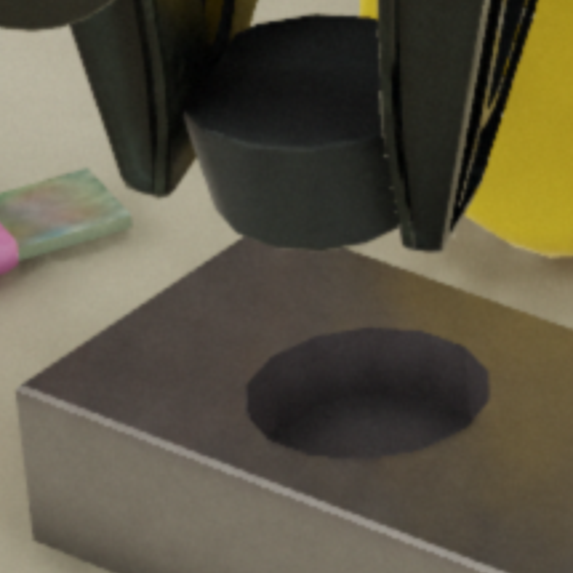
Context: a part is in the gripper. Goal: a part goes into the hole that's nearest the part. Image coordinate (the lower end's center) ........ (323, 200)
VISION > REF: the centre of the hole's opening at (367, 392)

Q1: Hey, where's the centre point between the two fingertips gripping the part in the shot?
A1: (311, 173)
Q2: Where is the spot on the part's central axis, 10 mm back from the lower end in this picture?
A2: (313, 99)
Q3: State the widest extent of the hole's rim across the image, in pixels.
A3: 245 px
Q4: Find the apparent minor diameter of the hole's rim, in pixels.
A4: 129 px
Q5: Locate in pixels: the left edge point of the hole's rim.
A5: (242, 402)
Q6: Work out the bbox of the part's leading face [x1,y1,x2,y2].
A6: [215, 144, 431, 257]
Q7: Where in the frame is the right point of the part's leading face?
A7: (433, 190)
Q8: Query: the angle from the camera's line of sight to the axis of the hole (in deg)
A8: 58°
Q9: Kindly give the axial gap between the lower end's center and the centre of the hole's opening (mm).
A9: 22.2 mm
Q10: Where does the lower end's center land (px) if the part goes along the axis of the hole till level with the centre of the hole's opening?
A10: (341, 419)
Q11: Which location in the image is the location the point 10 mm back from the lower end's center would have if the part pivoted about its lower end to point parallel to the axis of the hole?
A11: (314, 97)
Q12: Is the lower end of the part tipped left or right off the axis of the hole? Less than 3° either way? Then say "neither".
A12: neither
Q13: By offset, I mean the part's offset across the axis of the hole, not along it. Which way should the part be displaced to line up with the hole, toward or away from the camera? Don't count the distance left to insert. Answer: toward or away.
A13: away
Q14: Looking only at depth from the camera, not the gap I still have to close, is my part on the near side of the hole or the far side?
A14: It's on the near side.
